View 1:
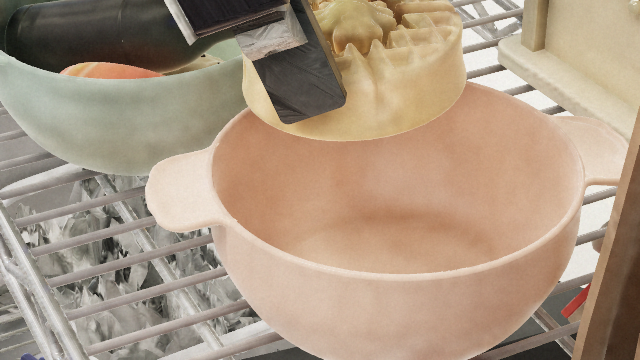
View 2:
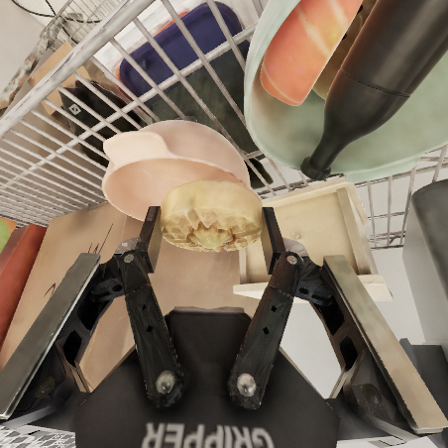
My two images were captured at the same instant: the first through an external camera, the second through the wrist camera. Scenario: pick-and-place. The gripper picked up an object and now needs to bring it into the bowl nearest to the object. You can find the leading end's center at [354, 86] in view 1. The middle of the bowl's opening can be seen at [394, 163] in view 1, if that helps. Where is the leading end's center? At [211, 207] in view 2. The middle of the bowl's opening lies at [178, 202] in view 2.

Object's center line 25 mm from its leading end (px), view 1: [349, 17]
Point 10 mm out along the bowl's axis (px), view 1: [395, 136]
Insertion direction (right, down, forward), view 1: [0.00, 0.84, 0.55]
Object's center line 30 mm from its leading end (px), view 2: [210, 245]
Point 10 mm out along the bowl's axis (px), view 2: [177, 213]
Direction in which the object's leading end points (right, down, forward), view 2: [0.03, -0.83, 0.56]
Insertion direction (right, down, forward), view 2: [0.03, -0.87, 0.50]
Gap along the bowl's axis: 12 mm
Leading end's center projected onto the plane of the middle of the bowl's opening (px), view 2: [211, 193]
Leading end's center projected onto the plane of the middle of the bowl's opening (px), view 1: [354, 116]
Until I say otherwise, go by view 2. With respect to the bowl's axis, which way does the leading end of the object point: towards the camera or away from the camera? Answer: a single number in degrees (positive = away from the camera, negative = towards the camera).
4
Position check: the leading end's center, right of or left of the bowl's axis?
Right
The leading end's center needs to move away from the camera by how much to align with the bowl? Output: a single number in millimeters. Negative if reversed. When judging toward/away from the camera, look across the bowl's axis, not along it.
17
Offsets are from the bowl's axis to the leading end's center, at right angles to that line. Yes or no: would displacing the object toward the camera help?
No
